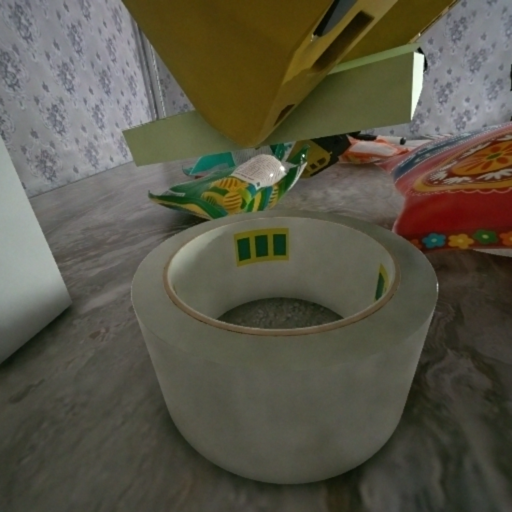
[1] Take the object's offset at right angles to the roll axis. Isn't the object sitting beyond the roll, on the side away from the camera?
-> Yes
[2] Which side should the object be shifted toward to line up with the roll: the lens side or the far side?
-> the lens side
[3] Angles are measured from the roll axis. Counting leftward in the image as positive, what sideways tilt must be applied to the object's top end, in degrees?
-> -9°
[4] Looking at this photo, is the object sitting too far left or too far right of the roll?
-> It's sitting too far right.
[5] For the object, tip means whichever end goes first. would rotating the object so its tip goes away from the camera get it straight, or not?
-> no
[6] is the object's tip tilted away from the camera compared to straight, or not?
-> yes
